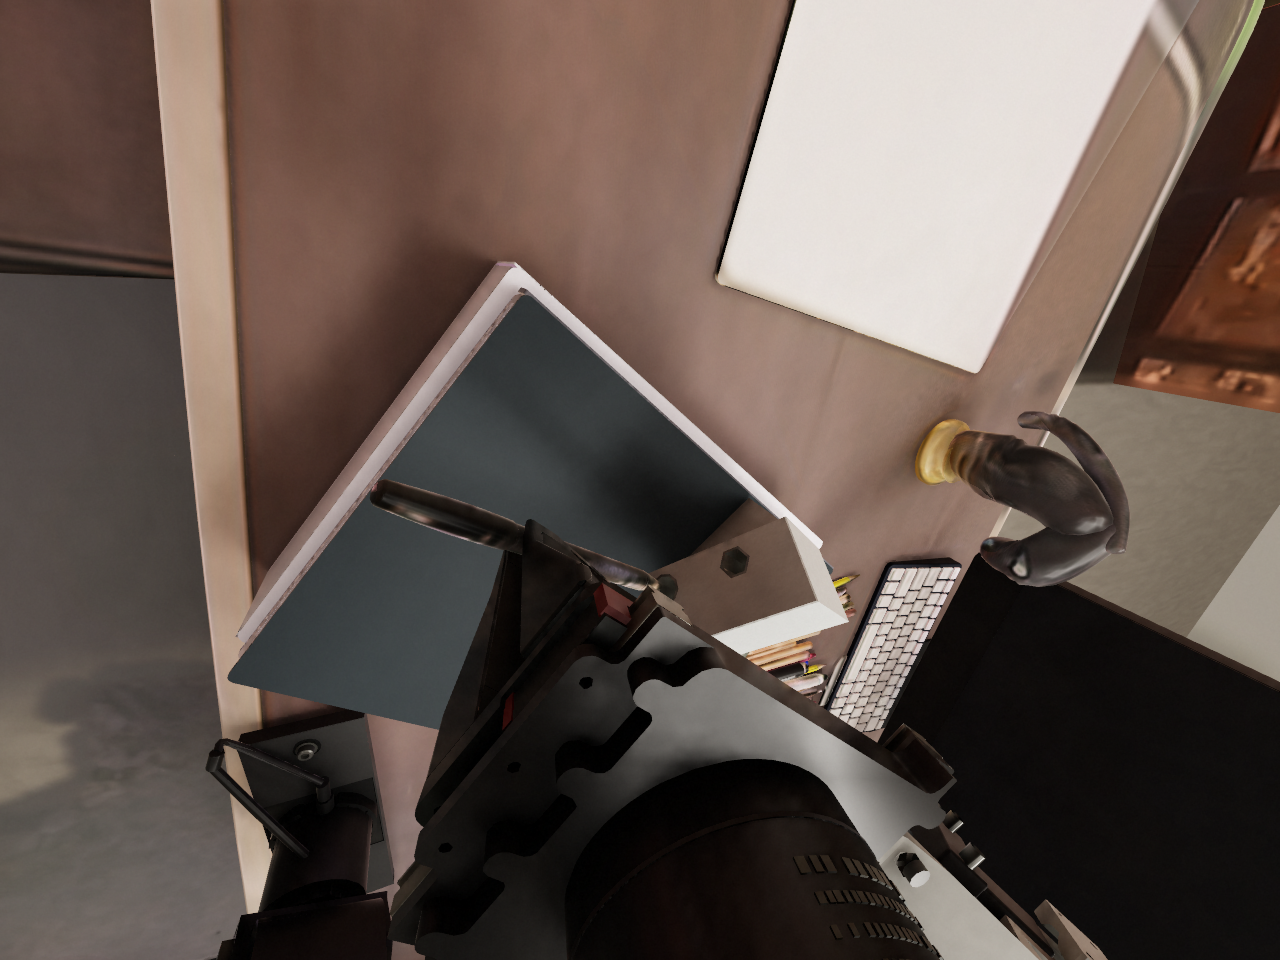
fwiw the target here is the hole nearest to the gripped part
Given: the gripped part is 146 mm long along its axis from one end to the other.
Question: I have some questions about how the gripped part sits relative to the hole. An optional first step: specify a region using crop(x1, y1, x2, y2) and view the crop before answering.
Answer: crop(600, 560, 700, 660)
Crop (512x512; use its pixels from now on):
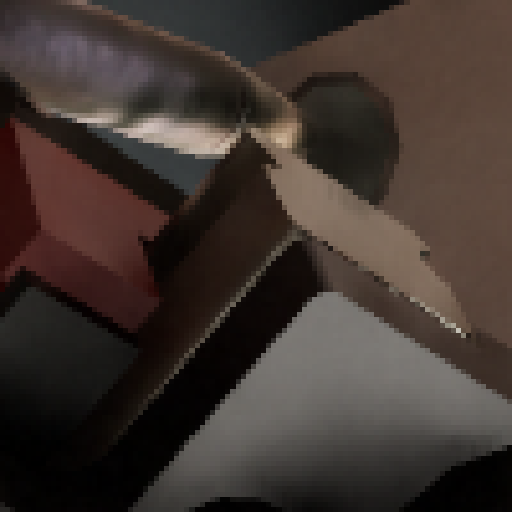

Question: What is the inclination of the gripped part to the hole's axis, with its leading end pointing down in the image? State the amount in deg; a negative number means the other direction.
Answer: -1

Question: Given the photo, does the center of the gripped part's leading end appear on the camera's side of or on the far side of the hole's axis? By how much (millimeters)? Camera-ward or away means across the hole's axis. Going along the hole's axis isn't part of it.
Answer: far side, 1.8 mm

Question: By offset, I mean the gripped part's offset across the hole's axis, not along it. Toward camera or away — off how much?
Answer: 1.8 mm away from the camera.

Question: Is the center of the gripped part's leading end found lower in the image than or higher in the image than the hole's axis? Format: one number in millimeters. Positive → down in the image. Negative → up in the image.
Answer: -0.5

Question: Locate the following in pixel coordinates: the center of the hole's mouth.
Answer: (328,151)

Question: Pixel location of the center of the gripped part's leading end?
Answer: (301,135)

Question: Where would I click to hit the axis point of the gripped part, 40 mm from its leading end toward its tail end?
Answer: (60,53)

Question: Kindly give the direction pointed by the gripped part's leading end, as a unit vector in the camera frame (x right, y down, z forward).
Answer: [0.55, 0.35, 0.76]

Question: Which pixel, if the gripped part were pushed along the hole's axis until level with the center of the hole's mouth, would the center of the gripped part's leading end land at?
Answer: (316,141)

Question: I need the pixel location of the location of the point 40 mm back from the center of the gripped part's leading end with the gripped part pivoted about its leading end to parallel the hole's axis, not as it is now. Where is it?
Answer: (58,42)

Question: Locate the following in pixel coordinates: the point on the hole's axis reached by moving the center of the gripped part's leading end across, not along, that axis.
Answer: (313,145)
